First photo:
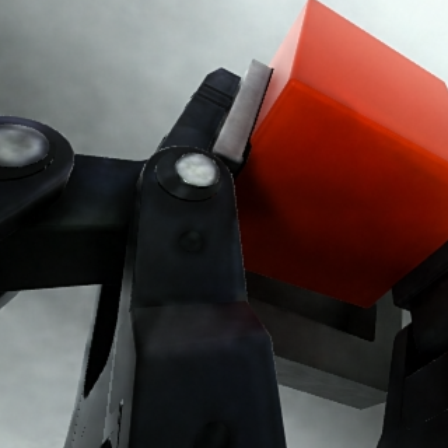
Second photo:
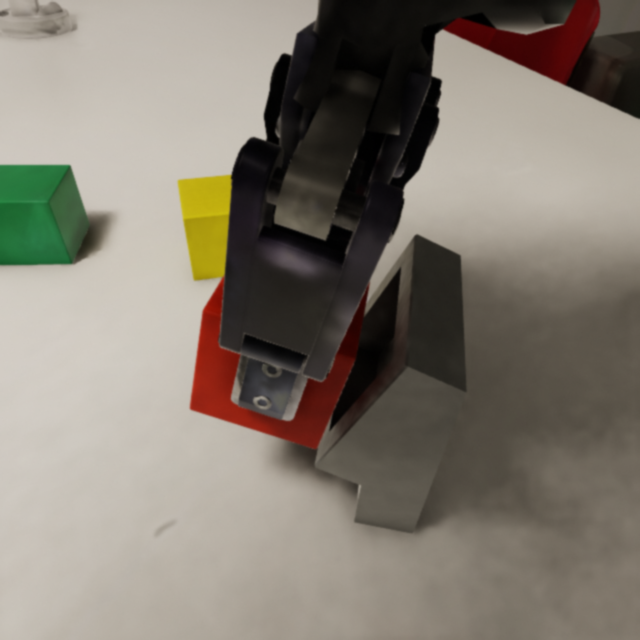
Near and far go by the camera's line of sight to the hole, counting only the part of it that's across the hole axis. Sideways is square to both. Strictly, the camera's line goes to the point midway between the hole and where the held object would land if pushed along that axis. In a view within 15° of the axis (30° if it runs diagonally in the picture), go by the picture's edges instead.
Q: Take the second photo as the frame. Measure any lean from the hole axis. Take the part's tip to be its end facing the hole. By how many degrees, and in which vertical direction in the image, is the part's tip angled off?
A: 6° up
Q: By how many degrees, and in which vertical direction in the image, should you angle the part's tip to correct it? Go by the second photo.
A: 6° down
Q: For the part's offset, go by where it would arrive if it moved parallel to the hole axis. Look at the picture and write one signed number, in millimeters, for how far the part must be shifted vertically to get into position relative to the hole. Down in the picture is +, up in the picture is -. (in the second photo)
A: -7 mm
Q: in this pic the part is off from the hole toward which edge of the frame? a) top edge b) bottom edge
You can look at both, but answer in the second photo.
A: b
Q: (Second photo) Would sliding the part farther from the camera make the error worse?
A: No
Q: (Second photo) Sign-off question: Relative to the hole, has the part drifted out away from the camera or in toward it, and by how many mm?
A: In toward the camera, 8 mm
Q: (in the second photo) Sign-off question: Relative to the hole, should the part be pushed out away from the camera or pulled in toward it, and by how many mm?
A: Out away from the camera, 8 mm
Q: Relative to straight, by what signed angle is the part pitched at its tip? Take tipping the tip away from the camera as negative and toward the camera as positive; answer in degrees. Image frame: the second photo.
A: +8°
